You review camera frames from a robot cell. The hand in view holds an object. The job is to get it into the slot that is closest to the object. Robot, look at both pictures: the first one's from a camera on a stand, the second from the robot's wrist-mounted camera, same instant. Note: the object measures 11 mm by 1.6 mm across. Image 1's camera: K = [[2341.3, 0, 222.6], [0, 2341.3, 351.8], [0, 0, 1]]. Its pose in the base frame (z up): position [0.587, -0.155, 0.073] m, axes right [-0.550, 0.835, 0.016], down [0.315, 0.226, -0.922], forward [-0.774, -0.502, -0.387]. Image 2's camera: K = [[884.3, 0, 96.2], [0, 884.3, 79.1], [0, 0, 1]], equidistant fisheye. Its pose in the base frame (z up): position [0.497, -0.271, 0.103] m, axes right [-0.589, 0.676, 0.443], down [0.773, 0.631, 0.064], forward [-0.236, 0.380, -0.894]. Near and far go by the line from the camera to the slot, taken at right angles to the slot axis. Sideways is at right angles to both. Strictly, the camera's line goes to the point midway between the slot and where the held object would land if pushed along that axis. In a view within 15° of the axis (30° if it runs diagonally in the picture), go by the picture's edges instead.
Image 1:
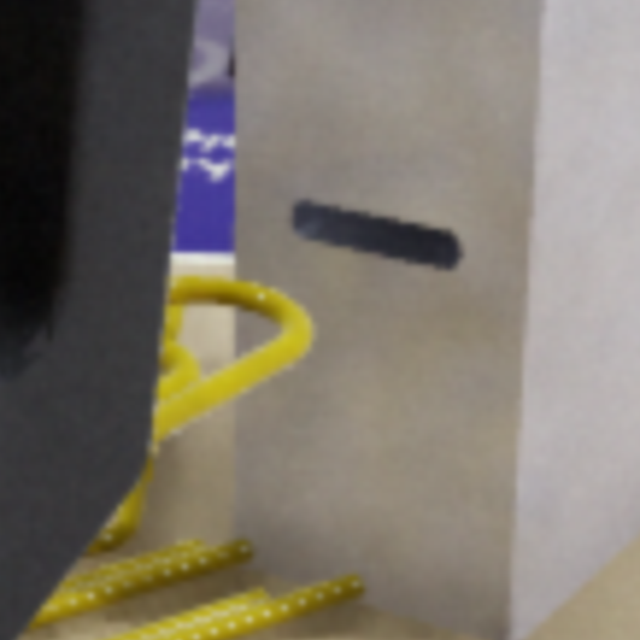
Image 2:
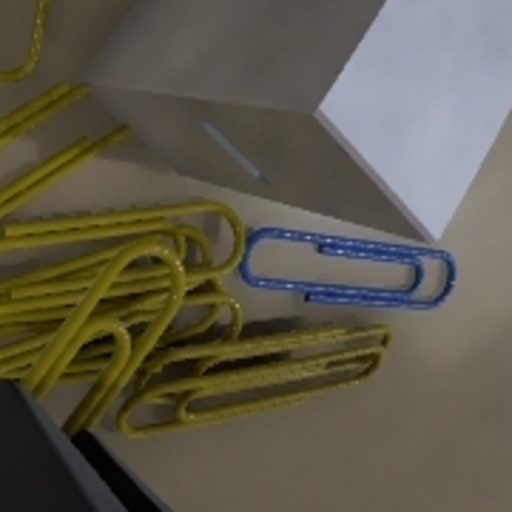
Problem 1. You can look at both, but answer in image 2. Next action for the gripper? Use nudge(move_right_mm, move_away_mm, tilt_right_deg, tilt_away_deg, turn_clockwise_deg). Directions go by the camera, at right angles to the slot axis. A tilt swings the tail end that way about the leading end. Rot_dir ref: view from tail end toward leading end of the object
nudge(-0.3, 0.0, 0, 1, -5)
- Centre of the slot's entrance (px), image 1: (374,234)
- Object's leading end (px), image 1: (266,295)
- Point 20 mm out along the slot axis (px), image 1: (186,339)
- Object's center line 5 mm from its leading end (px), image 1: (216,322)
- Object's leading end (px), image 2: (171,248)
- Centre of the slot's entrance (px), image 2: (234,152)
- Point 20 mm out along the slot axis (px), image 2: (127,303)
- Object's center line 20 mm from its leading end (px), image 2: (60,401)
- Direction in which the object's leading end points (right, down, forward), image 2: [0.59, -0.77, 0.25]
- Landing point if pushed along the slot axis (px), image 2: (237,154)
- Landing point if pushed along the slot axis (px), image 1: (379,233)
